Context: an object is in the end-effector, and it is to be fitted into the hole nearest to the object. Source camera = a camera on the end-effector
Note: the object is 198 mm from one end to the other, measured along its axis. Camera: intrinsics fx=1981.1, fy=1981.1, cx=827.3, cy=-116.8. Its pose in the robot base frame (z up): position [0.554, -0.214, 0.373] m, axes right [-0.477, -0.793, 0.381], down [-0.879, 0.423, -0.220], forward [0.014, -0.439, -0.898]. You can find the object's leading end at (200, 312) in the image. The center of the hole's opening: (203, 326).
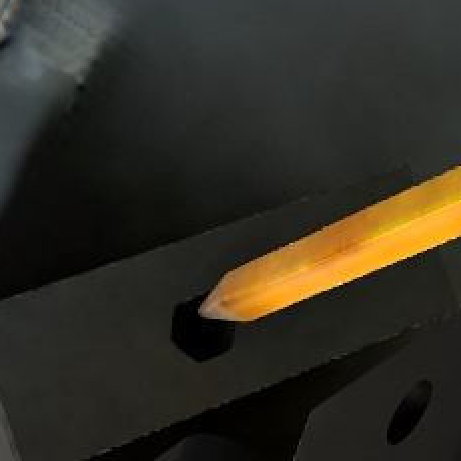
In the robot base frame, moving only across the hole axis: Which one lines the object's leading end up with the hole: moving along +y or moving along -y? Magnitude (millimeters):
-y, 0.2 mm
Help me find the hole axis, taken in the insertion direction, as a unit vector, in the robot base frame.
[0.00, 0.33, -0.94]
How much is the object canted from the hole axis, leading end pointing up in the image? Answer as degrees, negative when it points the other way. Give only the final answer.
1
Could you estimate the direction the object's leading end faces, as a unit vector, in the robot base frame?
[0.02, 0.32, -0.95]
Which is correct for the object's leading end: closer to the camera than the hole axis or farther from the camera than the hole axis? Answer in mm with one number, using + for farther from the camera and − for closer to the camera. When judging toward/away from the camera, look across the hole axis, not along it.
-0.4
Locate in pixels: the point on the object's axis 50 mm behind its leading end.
(358, 245)
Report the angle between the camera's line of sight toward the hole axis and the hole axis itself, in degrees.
24°
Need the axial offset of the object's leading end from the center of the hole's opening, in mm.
1.8 mm
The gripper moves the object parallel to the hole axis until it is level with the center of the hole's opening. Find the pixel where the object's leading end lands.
(195, 315)
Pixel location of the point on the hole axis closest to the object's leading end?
(208, 324)
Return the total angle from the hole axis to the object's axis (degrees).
2°
